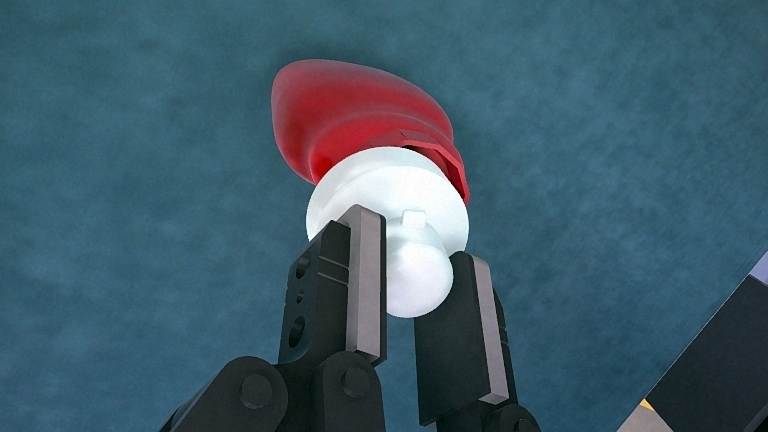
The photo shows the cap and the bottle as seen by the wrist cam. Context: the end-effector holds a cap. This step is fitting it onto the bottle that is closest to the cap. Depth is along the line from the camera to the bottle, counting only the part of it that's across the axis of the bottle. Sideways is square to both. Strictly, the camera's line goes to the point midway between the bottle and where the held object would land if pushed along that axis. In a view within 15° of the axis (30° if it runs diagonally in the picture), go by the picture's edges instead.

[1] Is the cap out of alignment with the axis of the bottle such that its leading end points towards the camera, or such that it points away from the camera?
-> Towards
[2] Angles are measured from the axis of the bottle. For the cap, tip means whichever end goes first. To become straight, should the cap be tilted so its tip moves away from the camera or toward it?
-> It should be tilted so its tip moves away from the camera.
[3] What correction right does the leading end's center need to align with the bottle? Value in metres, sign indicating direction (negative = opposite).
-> 0.0089
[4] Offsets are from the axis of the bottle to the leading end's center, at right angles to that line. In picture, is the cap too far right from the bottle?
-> No
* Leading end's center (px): [380, 215]
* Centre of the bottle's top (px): [408, 201]
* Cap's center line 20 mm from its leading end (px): [398, 252]
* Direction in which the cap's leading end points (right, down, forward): [-0.23, -0.46, 0.86]
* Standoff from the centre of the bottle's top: 0.0041 m
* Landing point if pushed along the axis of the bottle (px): [378, 210]
